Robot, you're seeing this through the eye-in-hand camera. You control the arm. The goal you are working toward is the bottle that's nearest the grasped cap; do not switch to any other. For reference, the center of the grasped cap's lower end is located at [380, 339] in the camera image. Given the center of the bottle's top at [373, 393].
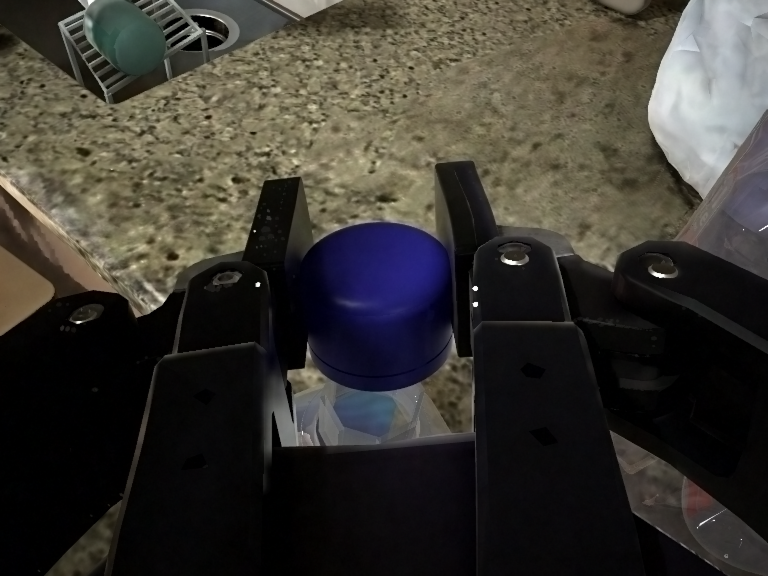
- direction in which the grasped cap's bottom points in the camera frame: [0.06, 0.79, 0.61]
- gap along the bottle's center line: 19 mm
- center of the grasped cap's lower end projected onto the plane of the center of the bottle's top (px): [372, 385]
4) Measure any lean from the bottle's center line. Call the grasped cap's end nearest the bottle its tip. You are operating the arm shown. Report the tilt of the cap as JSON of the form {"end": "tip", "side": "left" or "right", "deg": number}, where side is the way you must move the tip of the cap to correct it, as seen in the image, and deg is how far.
{"end": "tip", "side": "left", "deg": 11}
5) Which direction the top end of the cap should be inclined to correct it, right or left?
It should be inclined to the right.
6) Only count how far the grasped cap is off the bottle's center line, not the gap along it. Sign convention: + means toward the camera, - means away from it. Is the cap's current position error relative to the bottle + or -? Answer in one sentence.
The error is -.
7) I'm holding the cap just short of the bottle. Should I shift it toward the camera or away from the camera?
I should shift it toward the camera.
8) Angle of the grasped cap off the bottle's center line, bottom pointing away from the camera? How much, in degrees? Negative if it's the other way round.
-13
